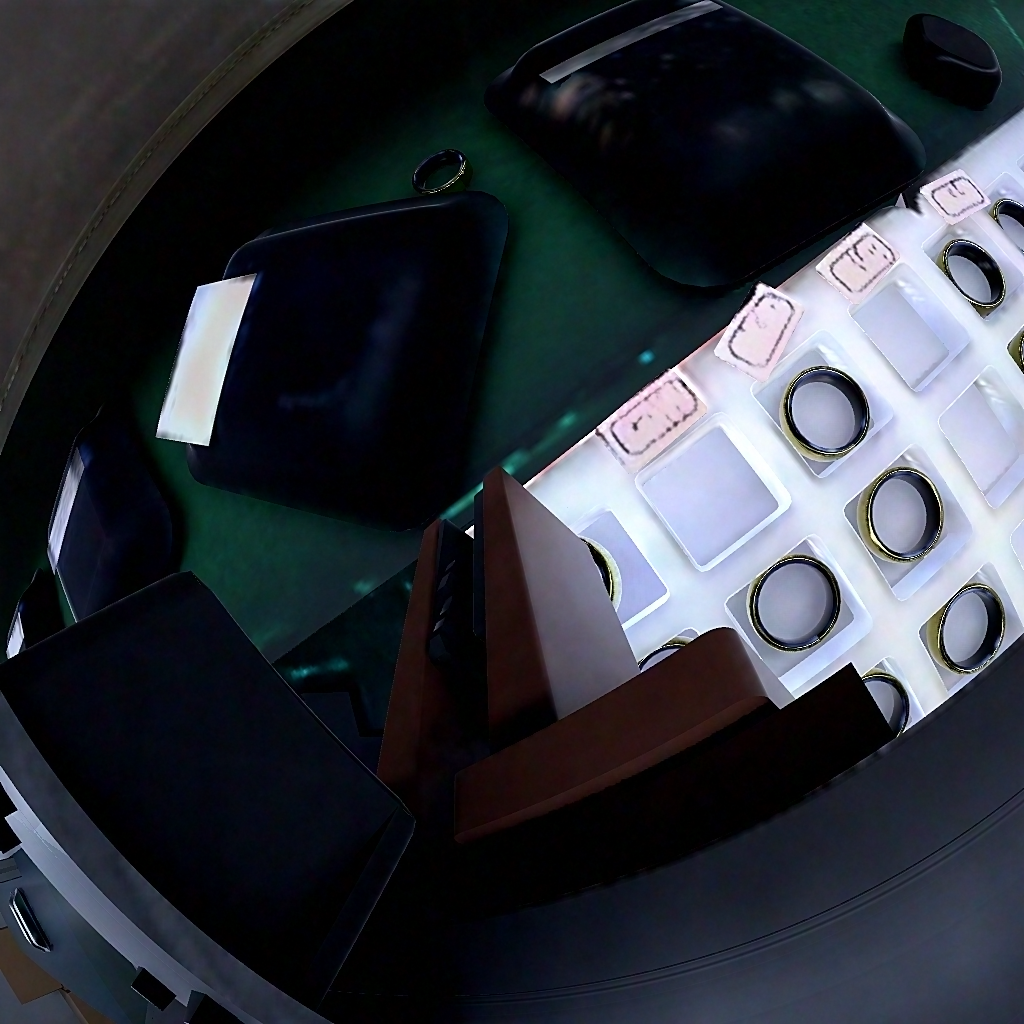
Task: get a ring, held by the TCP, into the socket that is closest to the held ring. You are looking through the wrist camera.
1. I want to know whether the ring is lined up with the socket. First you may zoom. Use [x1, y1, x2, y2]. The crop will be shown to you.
[450, 440, 740, 730]
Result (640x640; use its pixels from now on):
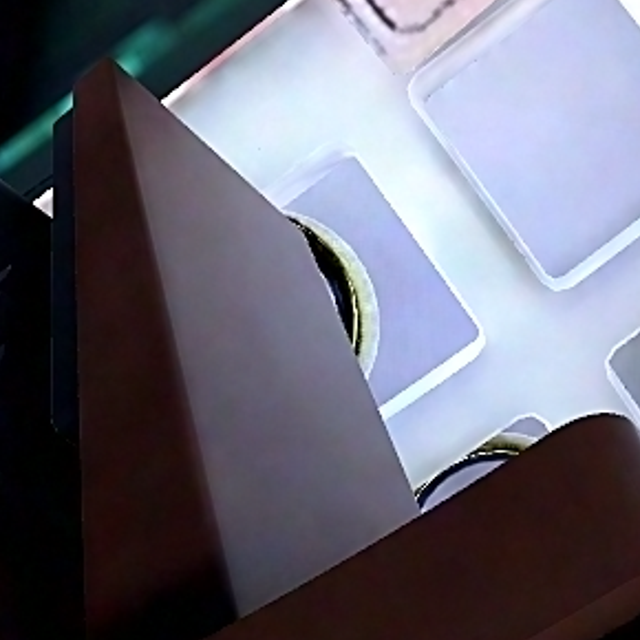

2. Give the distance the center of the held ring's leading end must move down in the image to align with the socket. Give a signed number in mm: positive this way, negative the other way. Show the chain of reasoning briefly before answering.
Leading end at (269, 324), socket at (312, 312)
Gap along the axis ≈ 7.3 mm
Pushed straight in, it lands at (284, 320)
Its miss has a component of 7.7 px down in the image
Scale that way ≈ 9.29 px/mm
Offset = 7.7 / 9.29 = 0.8 mm
Final answer: -0.8

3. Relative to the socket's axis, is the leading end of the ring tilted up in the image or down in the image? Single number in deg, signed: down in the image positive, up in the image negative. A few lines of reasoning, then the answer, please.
Leading end at (269, 324)
10 mm back along its center line: (231, 331)
If it were straight, that would be at (244, 331)
The difference has a component of 0.3 px down in the image
At about 10.72 px/mm, that's 0.3 / 10.72 = 0.0 mm
Its tail end leans asin(0.0 / 10) = 0° that way
Final answer: 0

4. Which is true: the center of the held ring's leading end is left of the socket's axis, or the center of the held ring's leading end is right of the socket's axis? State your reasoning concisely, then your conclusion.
Leading end at (269, 324), socket at (312, 312)
Gap along the axis ≈ 7.3 mm
Pushed straight in, it lands at (284, 320)
Its miss has a component of 27.6 px left
Scale that way ≈ 9.12 px/mm
Offset = 27.6 / 9.12 = 3.0 mm
Final answer: left

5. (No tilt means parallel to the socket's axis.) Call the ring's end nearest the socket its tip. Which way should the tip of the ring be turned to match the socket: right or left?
Left

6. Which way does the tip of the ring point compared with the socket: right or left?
Right

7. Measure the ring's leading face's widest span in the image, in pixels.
229

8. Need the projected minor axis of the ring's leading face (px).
214

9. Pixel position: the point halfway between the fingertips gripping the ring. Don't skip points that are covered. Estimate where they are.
(128, 224)

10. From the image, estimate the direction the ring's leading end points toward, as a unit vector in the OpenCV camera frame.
[0.46, 0.07, 0.89]
